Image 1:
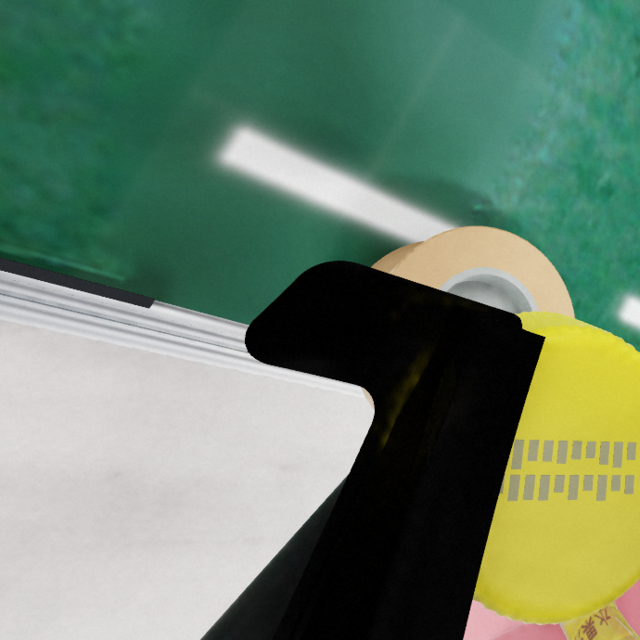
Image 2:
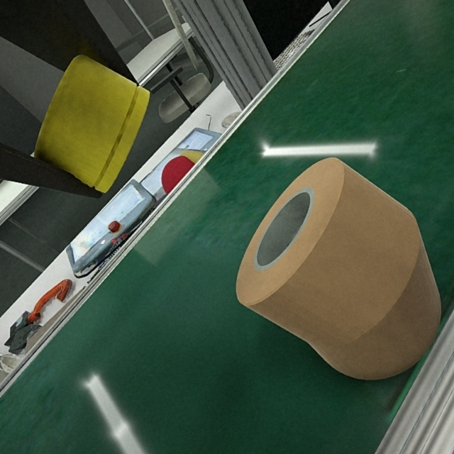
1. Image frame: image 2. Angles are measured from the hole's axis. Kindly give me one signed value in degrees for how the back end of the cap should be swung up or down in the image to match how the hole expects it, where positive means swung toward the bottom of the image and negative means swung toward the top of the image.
-7°
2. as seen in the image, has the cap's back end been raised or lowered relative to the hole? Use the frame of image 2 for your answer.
it's been lowered.
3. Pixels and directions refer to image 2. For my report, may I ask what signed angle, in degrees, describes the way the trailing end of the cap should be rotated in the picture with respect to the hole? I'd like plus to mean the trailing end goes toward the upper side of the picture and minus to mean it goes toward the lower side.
+7°
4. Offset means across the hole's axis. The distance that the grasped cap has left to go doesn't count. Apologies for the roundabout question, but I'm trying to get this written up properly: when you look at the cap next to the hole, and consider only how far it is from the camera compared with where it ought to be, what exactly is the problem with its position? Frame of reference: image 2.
It's too close to the camera
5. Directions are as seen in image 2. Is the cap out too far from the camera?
No
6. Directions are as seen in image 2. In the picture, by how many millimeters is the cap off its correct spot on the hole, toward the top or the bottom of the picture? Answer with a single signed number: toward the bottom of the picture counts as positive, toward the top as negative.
+4.1 mm
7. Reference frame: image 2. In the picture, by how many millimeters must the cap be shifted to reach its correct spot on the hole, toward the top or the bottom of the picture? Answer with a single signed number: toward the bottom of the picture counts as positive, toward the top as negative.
-4.1 mm
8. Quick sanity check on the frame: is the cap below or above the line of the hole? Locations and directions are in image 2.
Below
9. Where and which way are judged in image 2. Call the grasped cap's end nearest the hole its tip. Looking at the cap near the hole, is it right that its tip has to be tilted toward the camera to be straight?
Yes
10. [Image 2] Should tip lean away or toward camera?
toward
